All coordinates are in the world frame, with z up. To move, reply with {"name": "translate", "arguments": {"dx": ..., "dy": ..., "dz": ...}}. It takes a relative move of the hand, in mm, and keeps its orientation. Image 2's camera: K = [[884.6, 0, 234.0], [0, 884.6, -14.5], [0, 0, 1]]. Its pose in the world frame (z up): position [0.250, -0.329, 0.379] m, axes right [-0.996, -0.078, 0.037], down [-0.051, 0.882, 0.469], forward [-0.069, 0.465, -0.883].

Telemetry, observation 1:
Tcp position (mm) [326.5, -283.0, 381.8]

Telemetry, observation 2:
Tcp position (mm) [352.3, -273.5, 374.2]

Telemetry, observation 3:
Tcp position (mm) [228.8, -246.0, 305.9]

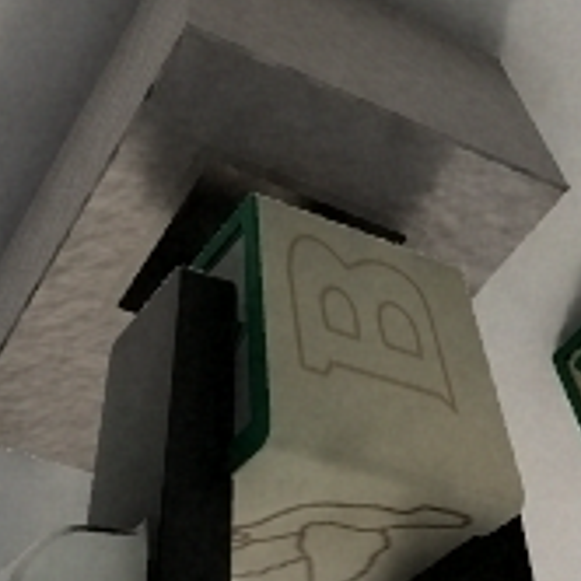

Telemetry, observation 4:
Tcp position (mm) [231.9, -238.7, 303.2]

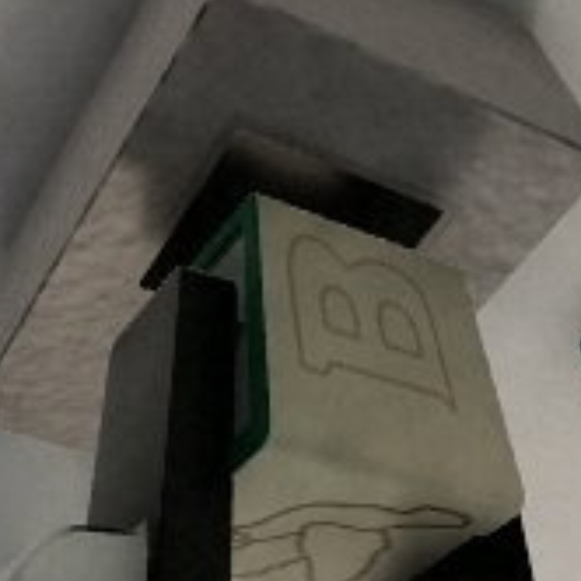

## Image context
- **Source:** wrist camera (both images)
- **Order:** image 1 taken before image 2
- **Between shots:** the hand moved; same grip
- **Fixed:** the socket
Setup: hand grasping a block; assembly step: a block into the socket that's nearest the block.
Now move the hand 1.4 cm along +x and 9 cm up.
{"name": "translate", "arguments": {"dx": 14.0, "dy": 0.0, "dz": 90.0}}

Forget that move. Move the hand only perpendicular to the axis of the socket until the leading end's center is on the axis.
{"name": "translate", "arguments": {"dx": 0.7, "dy": 0.0, "dz": 0.0}}

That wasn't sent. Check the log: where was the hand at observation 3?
[228.8, -246.0, 305.9]
